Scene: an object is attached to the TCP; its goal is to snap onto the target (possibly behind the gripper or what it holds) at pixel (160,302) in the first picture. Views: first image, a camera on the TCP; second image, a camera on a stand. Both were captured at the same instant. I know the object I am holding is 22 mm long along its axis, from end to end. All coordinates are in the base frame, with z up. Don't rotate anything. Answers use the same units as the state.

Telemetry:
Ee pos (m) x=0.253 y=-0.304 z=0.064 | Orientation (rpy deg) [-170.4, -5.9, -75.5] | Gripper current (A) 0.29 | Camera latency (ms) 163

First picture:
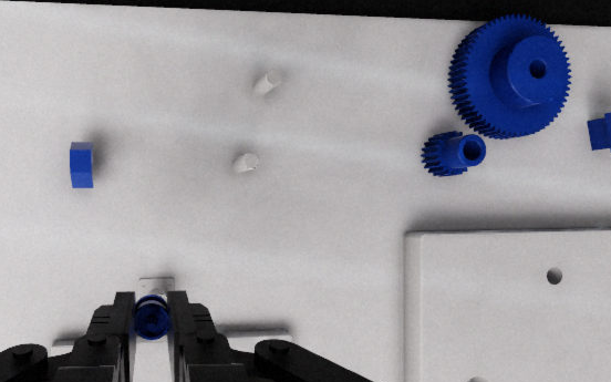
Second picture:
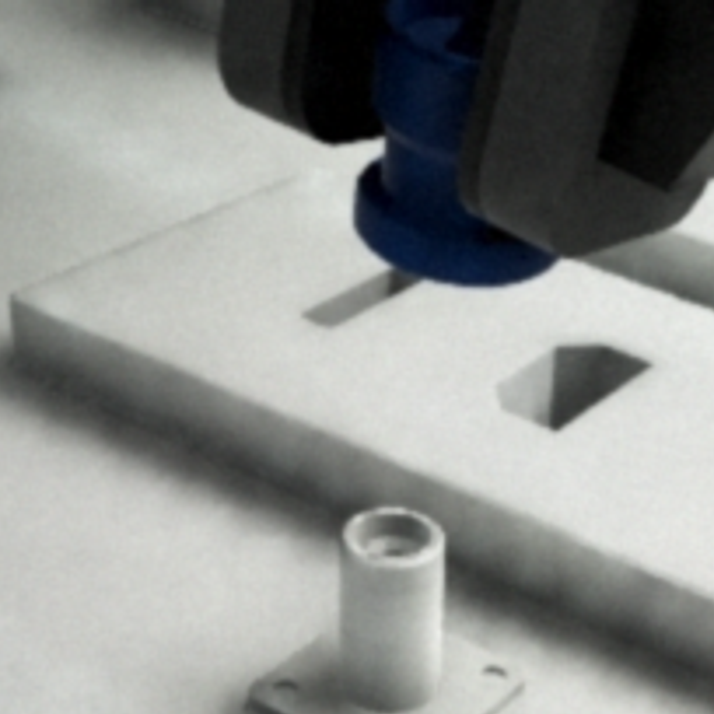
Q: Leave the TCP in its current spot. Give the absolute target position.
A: x=0.253 y=-0.304 z=0.064
